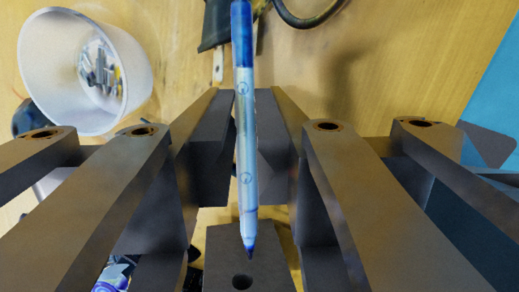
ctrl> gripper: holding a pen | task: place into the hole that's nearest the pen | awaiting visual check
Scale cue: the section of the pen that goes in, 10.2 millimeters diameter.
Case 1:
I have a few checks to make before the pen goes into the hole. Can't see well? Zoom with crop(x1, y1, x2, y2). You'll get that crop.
crop(170, 162, 300, 292)
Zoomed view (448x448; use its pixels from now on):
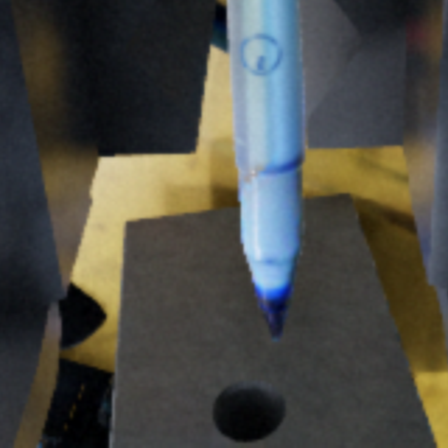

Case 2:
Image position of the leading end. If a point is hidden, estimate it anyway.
(276, 340)

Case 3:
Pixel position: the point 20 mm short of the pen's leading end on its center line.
(272, 214)

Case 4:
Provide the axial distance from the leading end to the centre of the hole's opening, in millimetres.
12

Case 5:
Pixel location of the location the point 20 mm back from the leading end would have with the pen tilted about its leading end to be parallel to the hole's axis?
(270, 229)

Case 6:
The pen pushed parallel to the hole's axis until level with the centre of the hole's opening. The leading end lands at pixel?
(279, 402)

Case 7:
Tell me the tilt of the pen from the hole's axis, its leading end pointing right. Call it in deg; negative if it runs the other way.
-1

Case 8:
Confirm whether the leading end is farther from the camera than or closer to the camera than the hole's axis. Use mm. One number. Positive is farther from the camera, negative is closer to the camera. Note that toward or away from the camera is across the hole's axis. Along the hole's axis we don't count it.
1

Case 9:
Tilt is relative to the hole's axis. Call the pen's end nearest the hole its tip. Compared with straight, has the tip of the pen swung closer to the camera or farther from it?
closer

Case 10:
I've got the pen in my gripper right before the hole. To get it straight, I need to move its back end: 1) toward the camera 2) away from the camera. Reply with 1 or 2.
1
